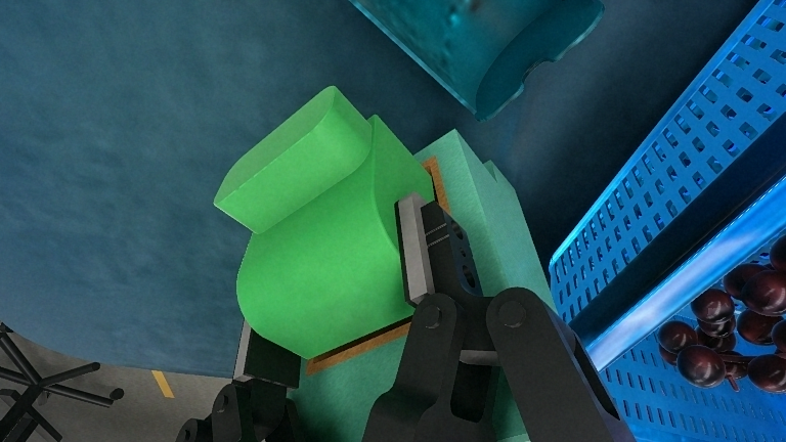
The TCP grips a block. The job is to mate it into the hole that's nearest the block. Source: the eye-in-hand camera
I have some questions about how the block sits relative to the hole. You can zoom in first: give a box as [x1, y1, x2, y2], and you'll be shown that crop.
[170, 52, 560, 442]
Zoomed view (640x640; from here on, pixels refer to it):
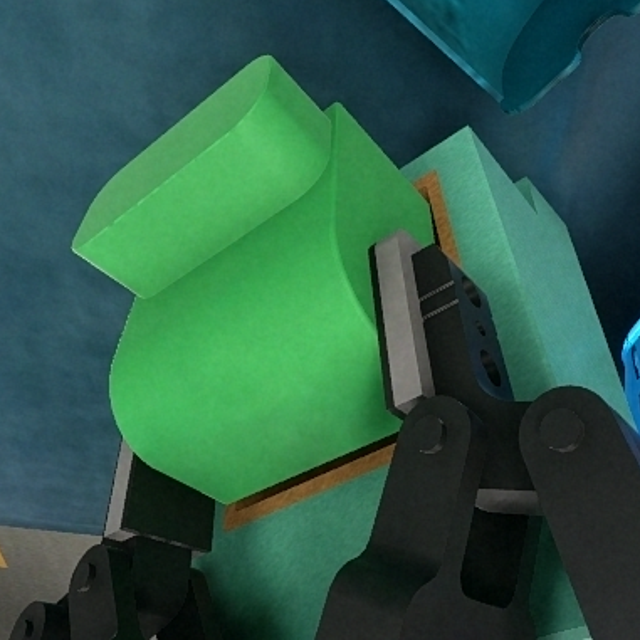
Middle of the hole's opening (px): (336, 339)
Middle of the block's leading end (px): (333, 344)
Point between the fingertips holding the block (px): (284, 335)
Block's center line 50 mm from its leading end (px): (174, 218)
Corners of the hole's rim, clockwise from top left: (245, 297), (426, 185), (479, 406), (235, 512)
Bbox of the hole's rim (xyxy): [235, 185, 479, 512]
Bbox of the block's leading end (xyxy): [224, 203, 457, 505]
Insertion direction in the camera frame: [0.60, 0.49, 0.63]
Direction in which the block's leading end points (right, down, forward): [0.61, 0.57, 0.55]
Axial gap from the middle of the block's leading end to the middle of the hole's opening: 4 mm
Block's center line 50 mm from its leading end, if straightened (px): (171, 235)
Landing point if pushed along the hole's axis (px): (344, 352)
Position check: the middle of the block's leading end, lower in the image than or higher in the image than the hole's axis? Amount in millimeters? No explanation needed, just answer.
Lower, 2 mm
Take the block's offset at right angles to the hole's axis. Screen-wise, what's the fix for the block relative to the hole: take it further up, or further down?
Take it further up on the screen.
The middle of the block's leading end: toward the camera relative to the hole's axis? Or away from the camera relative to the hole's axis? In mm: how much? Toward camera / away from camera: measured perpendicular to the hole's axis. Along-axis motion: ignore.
Toward, 5 mm
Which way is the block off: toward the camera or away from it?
Toward the camera, 5 mm.
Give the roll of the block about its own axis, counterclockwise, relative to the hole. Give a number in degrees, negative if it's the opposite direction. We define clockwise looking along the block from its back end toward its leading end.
-1
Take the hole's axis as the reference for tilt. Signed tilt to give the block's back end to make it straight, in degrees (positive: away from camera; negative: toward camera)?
-5°
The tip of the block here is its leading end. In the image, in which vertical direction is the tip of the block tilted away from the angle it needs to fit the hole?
Down
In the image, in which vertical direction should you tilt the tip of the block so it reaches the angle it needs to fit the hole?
Up
